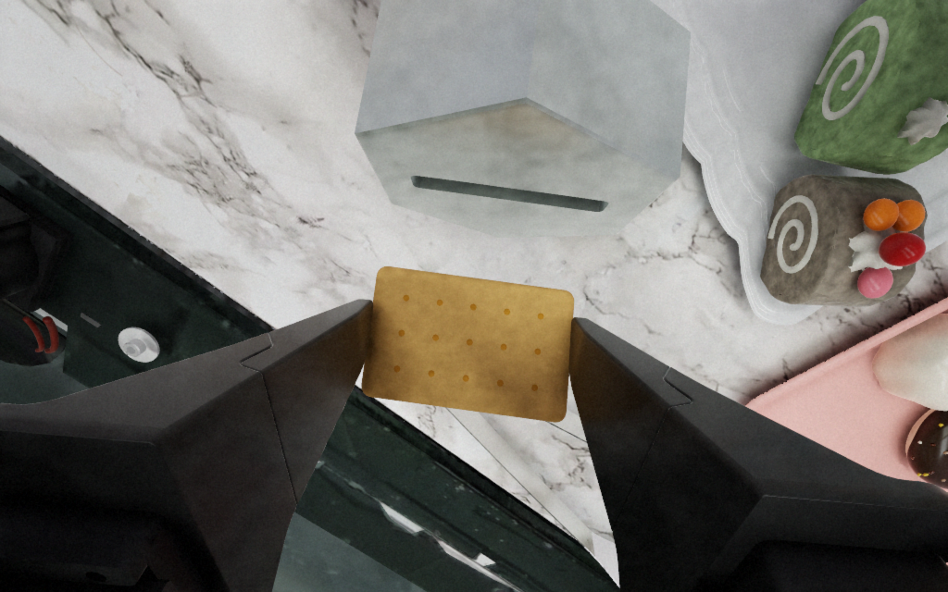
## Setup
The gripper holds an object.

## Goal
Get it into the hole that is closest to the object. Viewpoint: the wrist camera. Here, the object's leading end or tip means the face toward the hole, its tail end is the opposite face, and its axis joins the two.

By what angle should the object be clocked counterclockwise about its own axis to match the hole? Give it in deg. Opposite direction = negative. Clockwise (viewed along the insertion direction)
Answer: 1
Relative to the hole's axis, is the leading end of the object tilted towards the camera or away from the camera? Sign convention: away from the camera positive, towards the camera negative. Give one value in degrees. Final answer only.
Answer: -1
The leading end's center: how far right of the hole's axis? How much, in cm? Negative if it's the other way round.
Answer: -0.58
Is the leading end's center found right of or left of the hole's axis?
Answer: left
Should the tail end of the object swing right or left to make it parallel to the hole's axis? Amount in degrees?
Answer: left, 1°
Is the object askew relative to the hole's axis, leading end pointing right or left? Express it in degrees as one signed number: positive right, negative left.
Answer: -1
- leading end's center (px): (476, 279)
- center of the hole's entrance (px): (508, 194)
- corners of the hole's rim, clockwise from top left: (409, 174), (610, 201), (601, 212), (413, 187)
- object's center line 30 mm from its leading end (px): (462, 381)
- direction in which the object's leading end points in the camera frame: [0.13, -0.98, 0.13]
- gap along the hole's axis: 2.74 cm
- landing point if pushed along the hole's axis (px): (489, 191)
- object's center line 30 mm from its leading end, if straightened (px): (461, 381)
